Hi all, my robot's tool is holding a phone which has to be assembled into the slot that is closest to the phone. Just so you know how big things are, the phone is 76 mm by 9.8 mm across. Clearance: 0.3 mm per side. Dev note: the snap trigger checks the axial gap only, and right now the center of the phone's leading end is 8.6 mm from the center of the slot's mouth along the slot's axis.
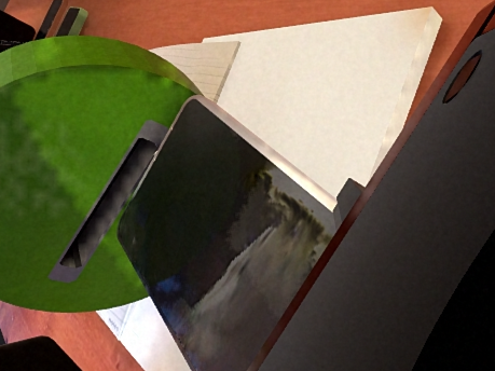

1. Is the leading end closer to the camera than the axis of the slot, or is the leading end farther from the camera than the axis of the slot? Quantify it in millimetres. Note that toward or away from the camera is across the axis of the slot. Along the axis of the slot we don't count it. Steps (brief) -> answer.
Leading end at [159, 164], slot at [108, 206]
Gap along the axis ≈ 8.6 mm
Pushed straight in, it lands at [154, 155]
Its miss has a component of 33.3 px closer to the camera
Scale that way ≈ 1.81 px/mm
Offset = 33.3 / 1.81 = 18.4 mm
=> closer, 18.4 mm

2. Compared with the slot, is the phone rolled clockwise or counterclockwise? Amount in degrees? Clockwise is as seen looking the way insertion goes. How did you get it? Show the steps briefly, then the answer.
Across its leading end, its midline runs from [124, 226] to [195, 100]
Matched to the slot, that would run from [123, 225] to [196, 100]
So it's rolled about 1° counterclockwise
=> counterclockwise, 1 degree

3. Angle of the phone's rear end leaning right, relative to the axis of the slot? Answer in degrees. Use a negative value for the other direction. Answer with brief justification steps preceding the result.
Leading end at [159, 164]
50 mm back along its center line: [205, 220]
If it were straight, that would be at [191, 227]
The difference has a component of 16.0 px right
At about 2.67 px/mm, that's 16.0 / 2.67 = 6.0 mm
Its rear end leans asin(6.0 / 50) = 7° that way, so its leading end points left
=> 7

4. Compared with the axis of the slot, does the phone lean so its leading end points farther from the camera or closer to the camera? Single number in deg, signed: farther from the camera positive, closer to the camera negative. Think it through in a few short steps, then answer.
Leading end at [159, 164]
50 mm back along its center line: [205, 220]
If it were straight, that would be at [191, 227]
The difference has a component of 1.5 px closer to the camera
At about 1.99 px/mm, that's 1.5 / 1.99 = 0.8 mm
Its rear end leans asin(0.8 / 50) = 1° that way, so its leading end points farther from the camera
=> 1
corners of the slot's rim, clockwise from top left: [139, 136], [160, 145], [80, 269], [58, 264]
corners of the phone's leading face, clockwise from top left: [186, 95], [203, 104], [133, 228], [115, 224]
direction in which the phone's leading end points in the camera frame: [-0.58, -0.48, 0.65]
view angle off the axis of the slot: 35 degrees
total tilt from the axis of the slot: 7 degrees
